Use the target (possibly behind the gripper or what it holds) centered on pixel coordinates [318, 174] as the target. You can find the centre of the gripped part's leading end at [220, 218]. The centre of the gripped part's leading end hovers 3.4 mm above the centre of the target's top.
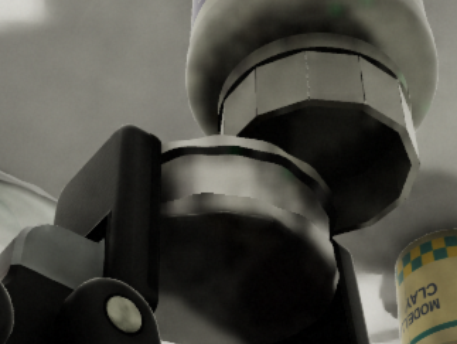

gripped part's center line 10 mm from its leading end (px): [218, 264]
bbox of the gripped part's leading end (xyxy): [105, 135, 336, 286]
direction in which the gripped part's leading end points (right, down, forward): [0.02, -0.75, 0.66]
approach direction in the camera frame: [0.00, -0.75, 0.66]
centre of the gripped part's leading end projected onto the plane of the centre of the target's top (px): [220, 204]
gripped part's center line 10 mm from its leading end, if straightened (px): [219, 264]
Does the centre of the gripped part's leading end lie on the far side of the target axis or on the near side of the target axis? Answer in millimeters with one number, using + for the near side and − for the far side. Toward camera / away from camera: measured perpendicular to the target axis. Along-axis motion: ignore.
-7
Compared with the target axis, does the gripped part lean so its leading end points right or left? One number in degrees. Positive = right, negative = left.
1
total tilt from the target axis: 1°
